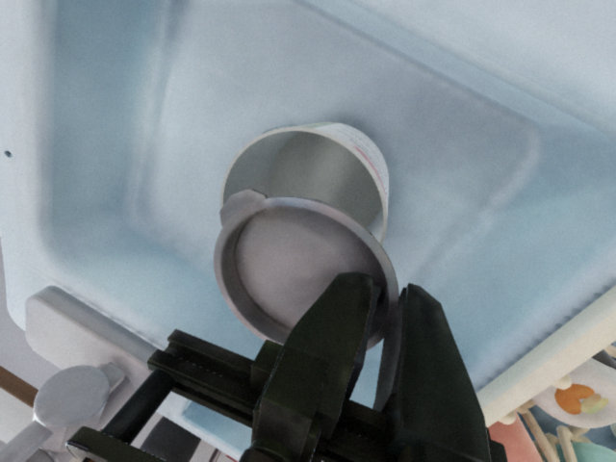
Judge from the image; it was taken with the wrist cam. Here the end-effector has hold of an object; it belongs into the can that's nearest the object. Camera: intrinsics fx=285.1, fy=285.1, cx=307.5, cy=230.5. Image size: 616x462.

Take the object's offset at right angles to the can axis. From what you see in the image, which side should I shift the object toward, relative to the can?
The left
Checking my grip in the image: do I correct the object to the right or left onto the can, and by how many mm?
Left, 4.6 mm
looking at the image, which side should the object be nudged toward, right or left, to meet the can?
left
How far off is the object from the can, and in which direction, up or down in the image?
19.8 mm down
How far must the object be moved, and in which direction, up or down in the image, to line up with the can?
19.8 mm up
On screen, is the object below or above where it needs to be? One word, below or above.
below
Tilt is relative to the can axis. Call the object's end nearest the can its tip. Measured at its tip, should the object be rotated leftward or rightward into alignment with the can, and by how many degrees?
Leftward, 2°
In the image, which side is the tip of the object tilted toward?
Right
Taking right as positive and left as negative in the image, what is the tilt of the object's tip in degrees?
2°
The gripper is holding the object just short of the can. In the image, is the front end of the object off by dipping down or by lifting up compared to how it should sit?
up
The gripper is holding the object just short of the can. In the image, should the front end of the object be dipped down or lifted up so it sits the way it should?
down
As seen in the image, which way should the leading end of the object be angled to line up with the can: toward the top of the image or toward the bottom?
bottom
